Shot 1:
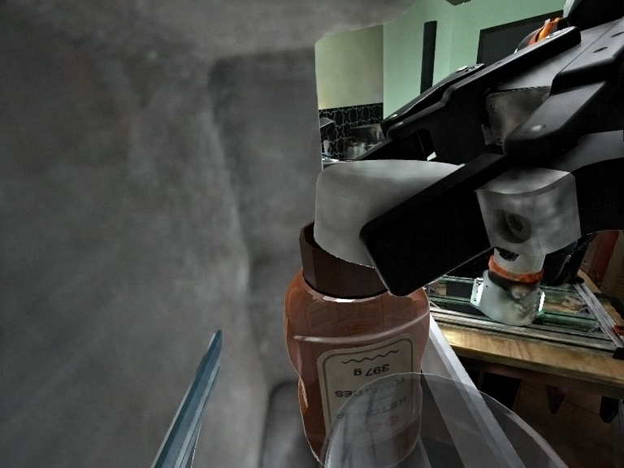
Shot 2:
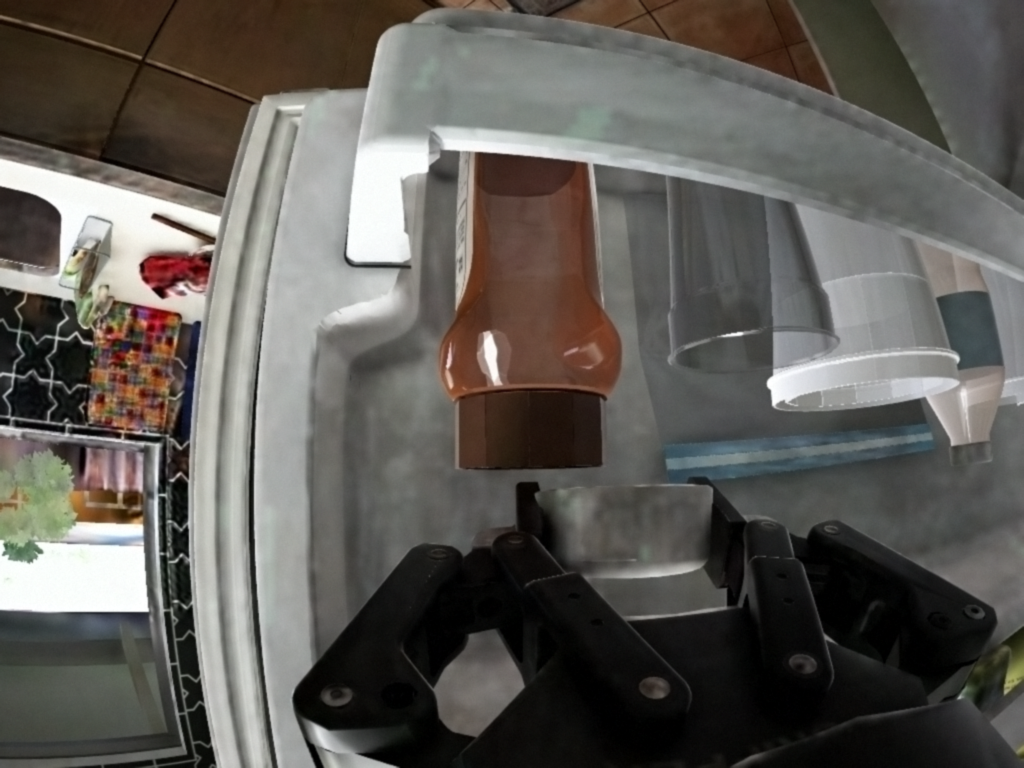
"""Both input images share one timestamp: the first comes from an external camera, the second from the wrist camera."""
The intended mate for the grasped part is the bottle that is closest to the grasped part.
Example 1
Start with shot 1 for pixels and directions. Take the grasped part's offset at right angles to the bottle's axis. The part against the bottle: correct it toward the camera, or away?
away

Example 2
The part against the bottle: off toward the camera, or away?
toward the camera

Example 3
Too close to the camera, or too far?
Too close.

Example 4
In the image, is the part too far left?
No

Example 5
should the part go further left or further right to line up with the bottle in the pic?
further left

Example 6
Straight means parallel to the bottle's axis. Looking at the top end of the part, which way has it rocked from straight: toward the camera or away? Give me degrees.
Away from the camera, 3°

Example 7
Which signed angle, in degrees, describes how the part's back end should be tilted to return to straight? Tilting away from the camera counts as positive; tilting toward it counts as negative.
-3°

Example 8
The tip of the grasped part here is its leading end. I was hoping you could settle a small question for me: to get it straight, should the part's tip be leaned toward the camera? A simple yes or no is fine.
No

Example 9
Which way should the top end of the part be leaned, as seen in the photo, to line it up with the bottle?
Left

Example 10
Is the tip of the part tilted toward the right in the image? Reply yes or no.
no
